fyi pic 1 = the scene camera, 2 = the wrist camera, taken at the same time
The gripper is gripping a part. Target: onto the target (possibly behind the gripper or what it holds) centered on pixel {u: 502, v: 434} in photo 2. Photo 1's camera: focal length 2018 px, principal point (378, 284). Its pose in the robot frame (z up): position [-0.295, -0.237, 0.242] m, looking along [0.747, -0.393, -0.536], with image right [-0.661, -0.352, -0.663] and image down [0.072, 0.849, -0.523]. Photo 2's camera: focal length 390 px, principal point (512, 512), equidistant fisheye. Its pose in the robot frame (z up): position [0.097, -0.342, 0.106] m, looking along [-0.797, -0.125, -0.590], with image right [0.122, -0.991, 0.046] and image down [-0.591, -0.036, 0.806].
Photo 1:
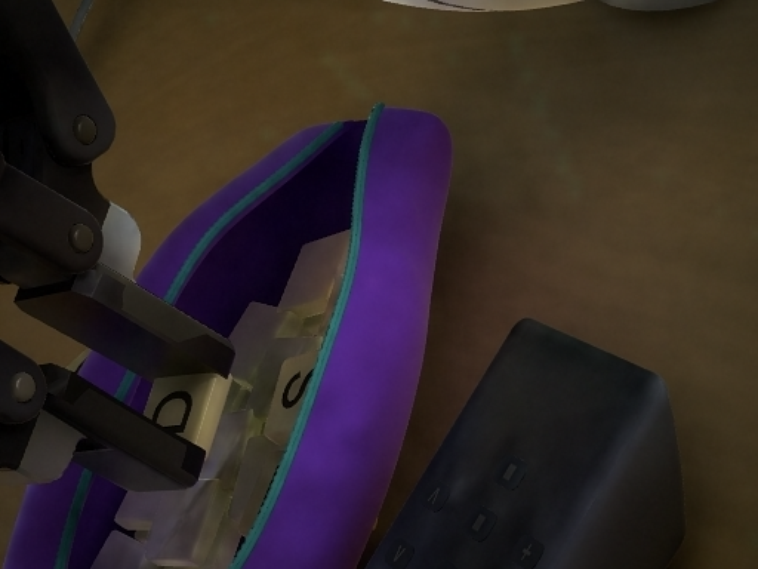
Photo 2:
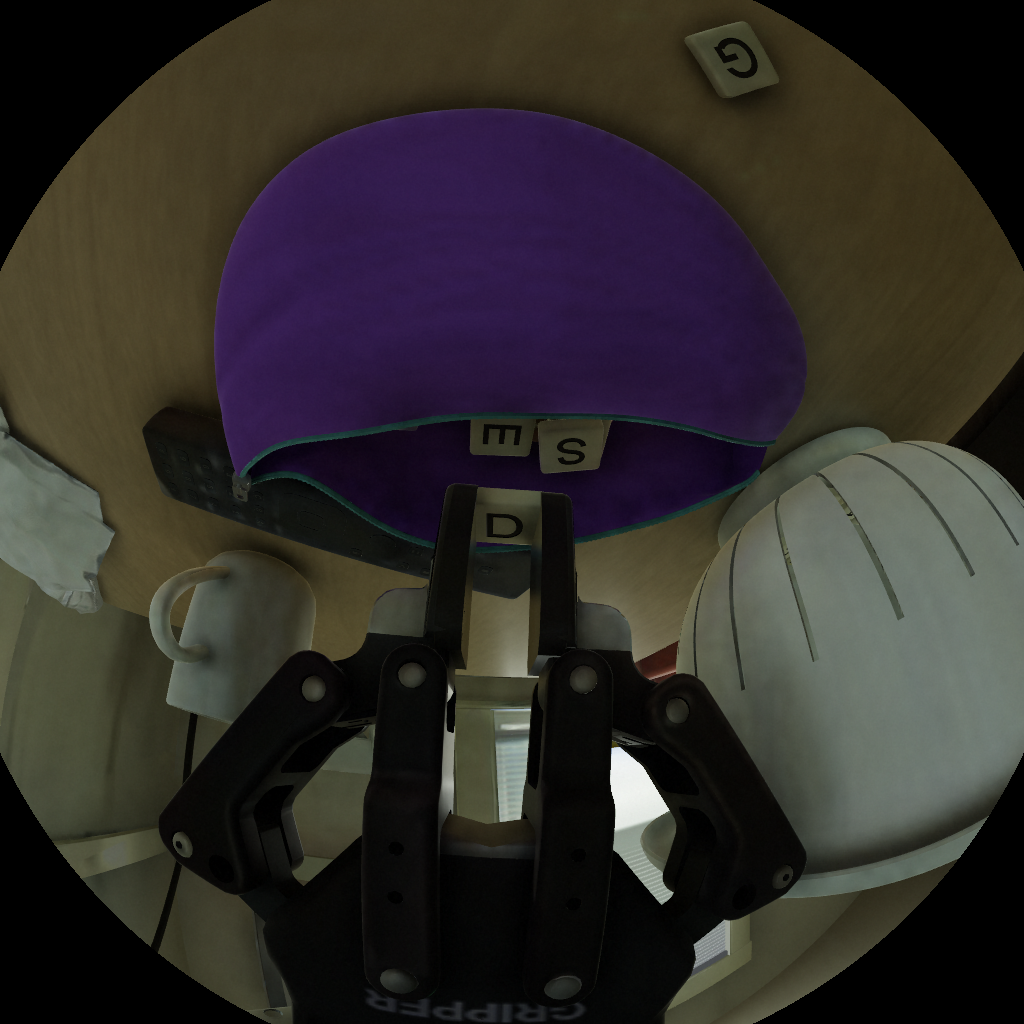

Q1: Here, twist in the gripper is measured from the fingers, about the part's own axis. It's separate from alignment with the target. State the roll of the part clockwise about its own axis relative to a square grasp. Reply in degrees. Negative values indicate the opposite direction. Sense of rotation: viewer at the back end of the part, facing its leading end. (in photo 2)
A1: -1.1

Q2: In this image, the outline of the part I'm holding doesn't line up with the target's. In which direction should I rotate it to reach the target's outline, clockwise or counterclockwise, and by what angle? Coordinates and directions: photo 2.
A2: Clockwise, 2.3°.

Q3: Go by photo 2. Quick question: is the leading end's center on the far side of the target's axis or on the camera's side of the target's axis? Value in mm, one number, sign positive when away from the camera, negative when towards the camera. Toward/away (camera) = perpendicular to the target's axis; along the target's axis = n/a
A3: 1.6

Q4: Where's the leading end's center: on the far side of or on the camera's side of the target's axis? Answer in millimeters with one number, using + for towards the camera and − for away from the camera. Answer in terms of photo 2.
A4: -1.6

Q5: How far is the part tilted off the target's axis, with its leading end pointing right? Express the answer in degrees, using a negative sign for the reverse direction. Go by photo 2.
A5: 4.9

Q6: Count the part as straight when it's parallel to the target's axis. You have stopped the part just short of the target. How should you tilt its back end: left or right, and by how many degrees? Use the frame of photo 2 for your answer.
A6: Right, 4.9°
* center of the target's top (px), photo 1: (280, 489)
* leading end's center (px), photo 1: (189, 422)
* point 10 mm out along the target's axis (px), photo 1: (244, 465)
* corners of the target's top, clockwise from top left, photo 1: (267, 448), (327, 445), (293, 532), (233, 532)
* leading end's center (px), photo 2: (506, 510)
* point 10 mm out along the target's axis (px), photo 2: (503, 459)
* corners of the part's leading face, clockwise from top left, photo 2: (468, 485), (547, 490), (538, 532), (470, 527)
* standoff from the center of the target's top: 26.6 mm
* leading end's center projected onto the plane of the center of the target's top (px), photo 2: (502, 438)
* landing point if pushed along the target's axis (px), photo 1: (285, 487)

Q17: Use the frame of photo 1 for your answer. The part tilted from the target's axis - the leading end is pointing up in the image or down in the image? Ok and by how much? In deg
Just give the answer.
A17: up, 3.5 degrees
